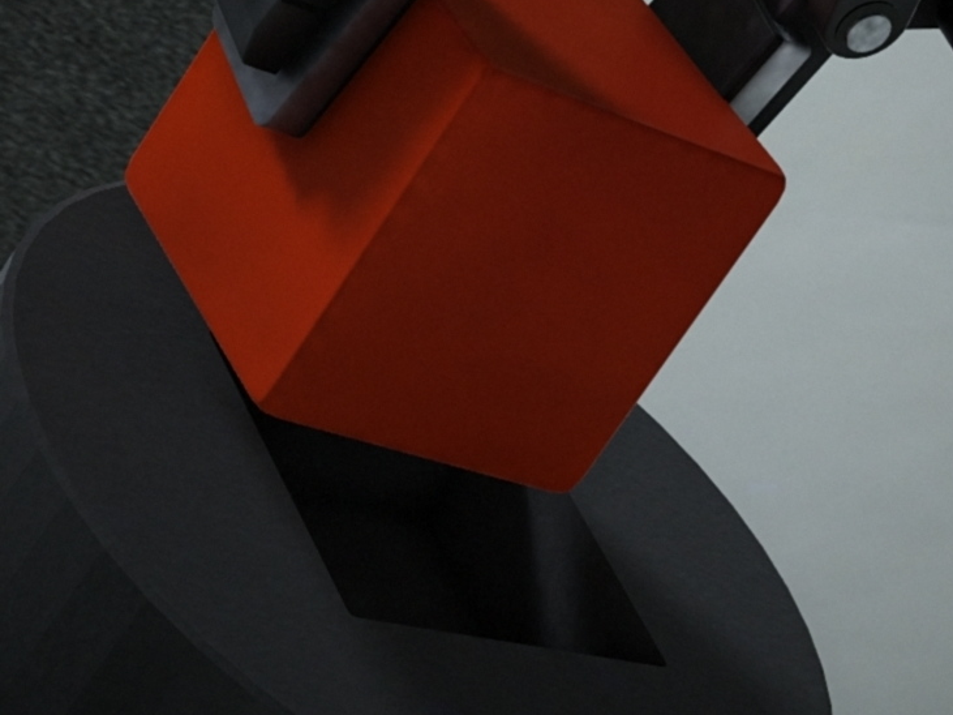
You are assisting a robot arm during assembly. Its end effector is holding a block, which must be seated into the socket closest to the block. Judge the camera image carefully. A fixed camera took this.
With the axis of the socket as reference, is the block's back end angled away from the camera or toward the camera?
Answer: away

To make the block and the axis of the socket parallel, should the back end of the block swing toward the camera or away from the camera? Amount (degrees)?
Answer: toward, 5 degrees

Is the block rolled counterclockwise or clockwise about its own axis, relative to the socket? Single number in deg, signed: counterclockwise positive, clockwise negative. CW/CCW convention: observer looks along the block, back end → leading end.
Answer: -1

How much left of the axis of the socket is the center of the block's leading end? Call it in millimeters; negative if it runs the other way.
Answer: 21.5

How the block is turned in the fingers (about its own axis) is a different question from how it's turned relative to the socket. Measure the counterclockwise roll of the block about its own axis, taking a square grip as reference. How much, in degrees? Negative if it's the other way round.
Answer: 0
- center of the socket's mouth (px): [438, 498]
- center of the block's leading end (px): [343, 338]
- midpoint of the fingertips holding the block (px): [414, 155]
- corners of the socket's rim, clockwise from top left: [207, 328], [514, 396], [669, 667], [350, 616]
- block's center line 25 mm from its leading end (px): [450, 180]
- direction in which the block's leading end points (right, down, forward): [-0.55, 0.78, 0.30]
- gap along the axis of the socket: 12.6 mm
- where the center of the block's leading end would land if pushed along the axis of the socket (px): [291, 411]
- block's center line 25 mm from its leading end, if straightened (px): [450, 188]
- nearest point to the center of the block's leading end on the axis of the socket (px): [491, 427]
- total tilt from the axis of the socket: 5 degrees
